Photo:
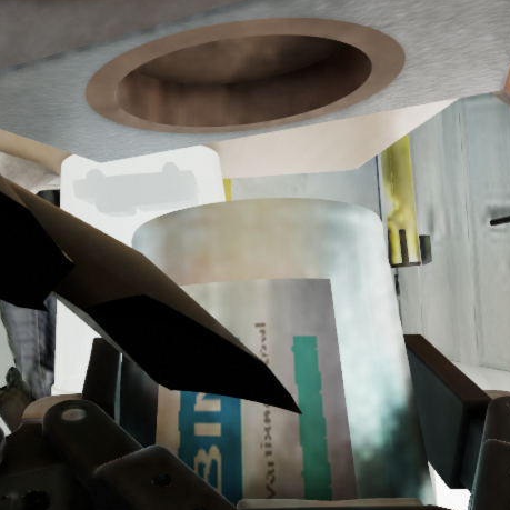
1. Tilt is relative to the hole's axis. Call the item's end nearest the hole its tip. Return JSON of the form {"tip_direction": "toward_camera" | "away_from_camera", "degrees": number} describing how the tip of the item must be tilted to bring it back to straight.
{"tip_direction": "toward_camera", "degrees": 9}
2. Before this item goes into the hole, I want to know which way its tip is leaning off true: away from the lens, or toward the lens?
Away from the lens
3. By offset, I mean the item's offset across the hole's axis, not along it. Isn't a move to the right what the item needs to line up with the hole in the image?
No
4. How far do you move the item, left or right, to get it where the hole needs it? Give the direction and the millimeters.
1.0 mm left
